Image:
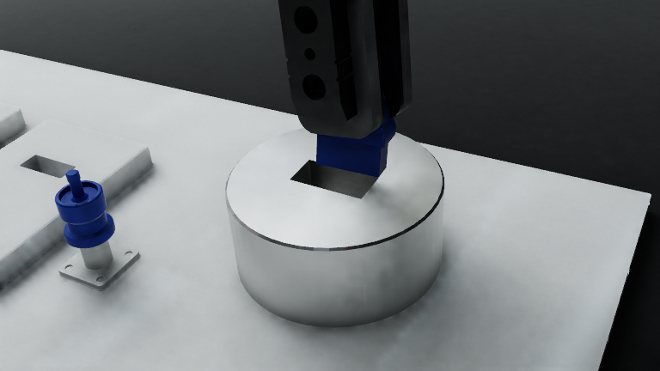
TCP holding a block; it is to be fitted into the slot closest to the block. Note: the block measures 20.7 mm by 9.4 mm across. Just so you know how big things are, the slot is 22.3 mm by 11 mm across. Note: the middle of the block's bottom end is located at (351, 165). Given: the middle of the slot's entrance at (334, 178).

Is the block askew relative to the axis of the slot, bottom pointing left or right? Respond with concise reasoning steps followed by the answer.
Bottom at (351, 165)
10 mm back along its center line: (353, 132)
If it were straight, that would be at (349, 134)
The difference has a component of 3.5 px right
At about 3.79 px/mm, that's 3.5 / 3.79 = 0.9 mm
Its top leans asin(0.9 / 10) = 5° that way, so its bottom points left
=> Left
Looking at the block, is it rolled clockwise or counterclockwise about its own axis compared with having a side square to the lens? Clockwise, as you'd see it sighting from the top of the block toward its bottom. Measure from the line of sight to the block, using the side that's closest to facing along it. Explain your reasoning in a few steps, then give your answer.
Across its bottom, its midline runs from (320, 158) to (382, 172)
Square to the camera, that would run from (318, 163) to (384, 167)
So it's rolled about 19° clockwise
=> Clockwise
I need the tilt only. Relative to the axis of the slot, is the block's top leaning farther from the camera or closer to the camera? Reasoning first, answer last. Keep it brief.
If it were straight, the block would be seen about 56° from end-on
It's seen about 63° from end-on
Its top leans 63 - 56 = 7° farther from the camera, so its bottom points closer to the camera
=> Farther
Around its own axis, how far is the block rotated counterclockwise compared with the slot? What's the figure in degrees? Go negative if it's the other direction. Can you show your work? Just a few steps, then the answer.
Across its bottom, its midline runs from (320, 158) to (382, 172)
Matched to the slot, that would run from (322, 157) to (381, 173)
So it's rolled about 7° counterclockwise
=> 7
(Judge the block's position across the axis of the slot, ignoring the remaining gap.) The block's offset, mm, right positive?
4.9 mm
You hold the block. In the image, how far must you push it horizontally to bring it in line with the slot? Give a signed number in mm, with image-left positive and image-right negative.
+4.9 mm
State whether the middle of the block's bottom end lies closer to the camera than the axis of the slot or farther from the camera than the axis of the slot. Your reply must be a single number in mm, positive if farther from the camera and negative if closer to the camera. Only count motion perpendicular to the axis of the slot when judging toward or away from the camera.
-1.4
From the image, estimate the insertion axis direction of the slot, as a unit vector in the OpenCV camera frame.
[0.06, 0.82, 0.58]
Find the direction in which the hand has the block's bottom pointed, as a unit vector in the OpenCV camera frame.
[-0.04, 0.87, 0.48]
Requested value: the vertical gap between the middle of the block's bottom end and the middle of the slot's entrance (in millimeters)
4.9 mm
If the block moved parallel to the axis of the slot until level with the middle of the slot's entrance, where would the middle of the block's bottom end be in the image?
(351, 180)
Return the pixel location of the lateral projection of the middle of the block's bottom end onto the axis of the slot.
(333, 163)
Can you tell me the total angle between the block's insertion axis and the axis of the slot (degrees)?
8°
